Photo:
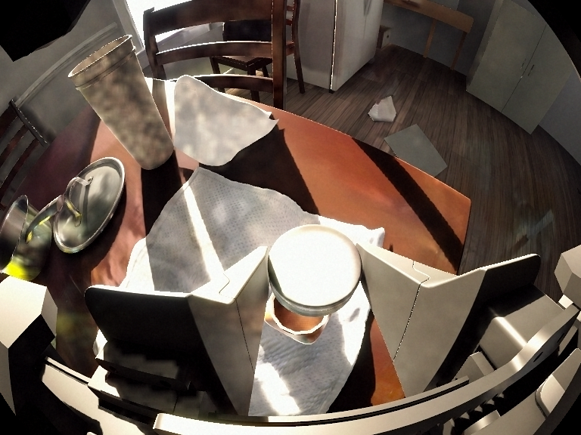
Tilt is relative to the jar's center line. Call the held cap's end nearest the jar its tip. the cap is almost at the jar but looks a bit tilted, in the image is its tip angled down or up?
its tip is angled down.
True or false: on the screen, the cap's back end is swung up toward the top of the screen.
True
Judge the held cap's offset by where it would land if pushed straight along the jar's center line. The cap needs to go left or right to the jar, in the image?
Left
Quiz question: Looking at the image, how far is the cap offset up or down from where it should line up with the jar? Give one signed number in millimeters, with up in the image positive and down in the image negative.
+10.9 mm
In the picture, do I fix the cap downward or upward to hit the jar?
Fix it downward in the picture.
